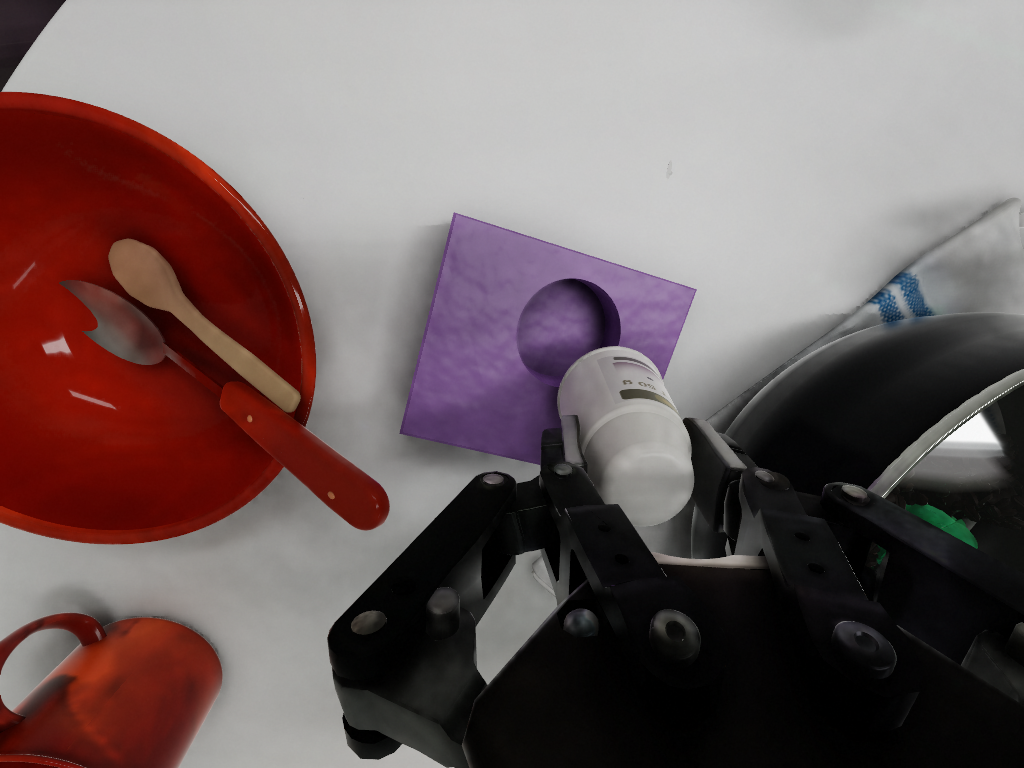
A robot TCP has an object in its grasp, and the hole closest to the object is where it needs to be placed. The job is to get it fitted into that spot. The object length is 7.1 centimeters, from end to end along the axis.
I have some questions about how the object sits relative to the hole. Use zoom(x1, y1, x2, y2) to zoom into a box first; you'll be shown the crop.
zoom(470, 140, 870, 540)
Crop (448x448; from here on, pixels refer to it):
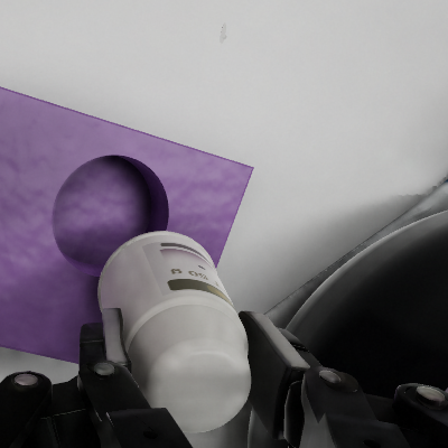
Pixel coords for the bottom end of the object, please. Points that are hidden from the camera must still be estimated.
(156, 288)
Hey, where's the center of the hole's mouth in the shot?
(111, 218)
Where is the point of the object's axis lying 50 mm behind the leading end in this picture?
(181, 352)
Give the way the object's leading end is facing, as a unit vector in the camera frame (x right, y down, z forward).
[0.06, -0.35, 0.94]
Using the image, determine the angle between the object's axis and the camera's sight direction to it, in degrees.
24 degrees
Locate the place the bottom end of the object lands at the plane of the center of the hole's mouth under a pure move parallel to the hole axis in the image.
(146, 279)
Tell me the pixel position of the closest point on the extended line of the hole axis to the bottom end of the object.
(119, 223)
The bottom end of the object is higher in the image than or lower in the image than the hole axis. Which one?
lower
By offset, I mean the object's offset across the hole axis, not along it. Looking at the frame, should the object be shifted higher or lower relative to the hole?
Higher
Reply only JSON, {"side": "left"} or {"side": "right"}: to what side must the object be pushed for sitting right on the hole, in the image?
{"side": "left"}
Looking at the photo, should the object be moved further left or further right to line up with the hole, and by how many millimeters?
Further left, 16 mm
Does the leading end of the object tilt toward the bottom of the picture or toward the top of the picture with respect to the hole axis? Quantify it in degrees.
up, 5 degrees
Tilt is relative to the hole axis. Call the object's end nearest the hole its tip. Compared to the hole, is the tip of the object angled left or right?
Right.
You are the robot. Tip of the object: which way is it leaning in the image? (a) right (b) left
a
